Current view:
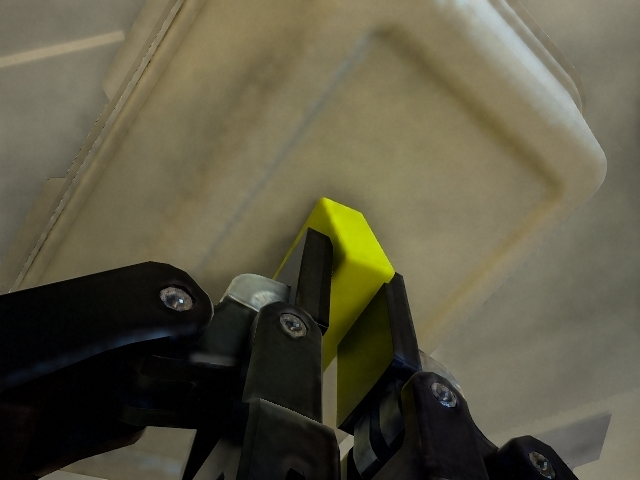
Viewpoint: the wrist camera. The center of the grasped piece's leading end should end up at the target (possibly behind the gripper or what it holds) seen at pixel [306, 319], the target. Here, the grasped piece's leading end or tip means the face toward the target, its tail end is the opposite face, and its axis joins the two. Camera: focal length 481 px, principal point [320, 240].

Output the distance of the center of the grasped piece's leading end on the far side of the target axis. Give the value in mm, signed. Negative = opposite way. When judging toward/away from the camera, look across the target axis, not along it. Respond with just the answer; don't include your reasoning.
-19

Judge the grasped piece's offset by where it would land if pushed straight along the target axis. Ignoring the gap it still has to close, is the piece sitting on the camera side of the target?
Yes

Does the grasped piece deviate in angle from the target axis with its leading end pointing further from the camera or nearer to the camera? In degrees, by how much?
0°

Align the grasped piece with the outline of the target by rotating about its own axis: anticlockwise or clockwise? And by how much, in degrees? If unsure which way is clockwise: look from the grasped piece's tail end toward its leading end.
clockwise, 9°

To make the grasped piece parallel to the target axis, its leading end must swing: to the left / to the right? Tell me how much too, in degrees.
left, 1°

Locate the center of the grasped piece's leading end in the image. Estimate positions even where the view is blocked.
[292, 283]

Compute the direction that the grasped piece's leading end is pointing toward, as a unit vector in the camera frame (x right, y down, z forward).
[-0.21, -0.54, 0.82]

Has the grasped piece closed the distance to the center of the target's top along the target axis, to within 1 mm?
no

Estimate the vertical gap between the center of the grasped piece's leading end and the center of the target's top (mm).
4 mm

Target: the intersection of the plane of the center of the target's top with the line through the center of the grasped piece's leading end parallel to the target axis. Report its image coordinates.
[290, 276]

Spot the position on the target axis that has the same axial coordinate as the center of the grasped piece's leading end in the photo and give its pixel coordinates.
[309, 326]

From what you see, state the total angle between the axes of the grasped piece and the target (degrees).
1°
